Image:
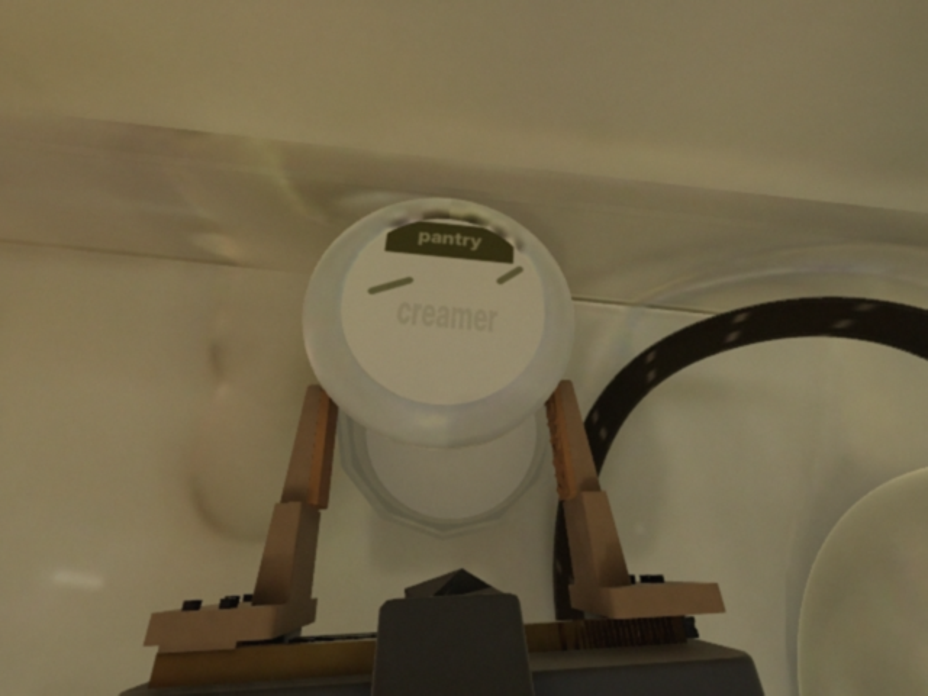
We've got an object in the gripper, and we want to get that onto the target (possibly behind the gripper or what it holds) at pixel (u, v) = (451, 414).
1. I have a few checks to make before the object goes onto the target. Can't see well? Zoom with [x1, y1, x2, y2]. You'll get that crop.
[190, 110, 750, 670]
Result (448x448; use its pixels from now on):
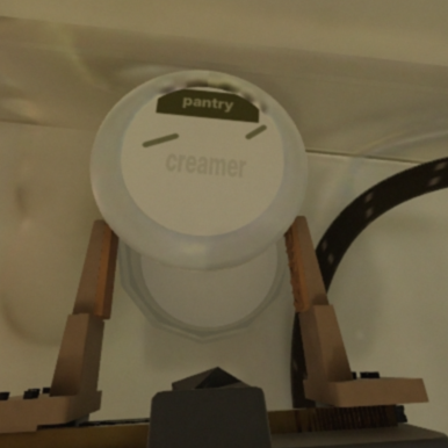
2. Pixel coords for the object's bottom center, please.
[202, 172]
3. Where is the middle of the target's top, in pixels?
[209, 243]
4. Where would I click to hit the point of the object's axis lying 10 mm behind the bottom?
[202, 164]
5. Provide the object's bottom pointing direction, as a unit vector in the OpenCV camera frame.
[-0.06, 0.30, 0.95]
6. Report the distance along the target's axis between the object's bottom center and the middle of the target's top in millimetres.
Can't tell exactly when looking along the axis: probably 0 to 14 mm. A side view would settle it.
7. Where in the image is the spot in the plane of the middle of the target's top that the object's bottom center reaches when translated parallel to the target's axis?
[202, 177]
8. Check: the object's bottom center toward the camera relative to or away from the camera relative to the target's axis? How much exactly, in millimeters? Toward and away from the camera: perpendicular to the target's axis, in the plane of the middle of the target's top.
30.6 mm away
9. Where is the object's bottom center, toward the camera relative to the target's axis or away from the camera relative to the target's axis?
Away
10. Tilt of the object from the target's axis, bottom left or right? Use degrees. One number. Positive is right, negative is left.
0
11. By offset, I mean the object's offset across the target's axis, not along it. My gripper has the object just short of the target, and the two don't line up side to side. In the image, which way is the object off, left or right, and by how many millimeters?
Left, 5.7 mm
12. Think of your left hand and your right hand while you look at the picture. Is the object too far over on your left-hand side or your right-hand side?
It's too far over on the left-hand side.
